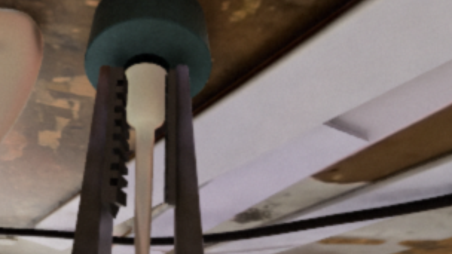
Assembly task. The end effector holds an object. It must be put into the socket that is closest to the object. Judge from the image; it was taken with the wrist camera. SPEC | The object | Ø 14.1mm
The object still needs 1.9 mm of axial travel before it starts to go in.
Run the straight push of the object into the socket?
No. Swing the object's back end 14° toward the viewer, pivoting on its leading end. Then guide it straight in.
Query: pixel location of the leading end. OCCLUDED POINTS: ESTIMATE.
[145, 74]
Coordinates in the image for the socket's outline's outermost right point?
[171, 72]
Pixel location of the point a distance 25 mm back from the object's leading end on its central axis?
[144, 143]
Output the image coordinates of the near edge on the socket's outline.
[147, 53]
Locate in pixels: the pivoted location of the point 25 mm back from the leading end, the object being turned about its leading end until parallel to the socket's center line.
[143, 134]
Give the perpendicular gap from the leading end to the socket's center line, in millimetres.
0.4
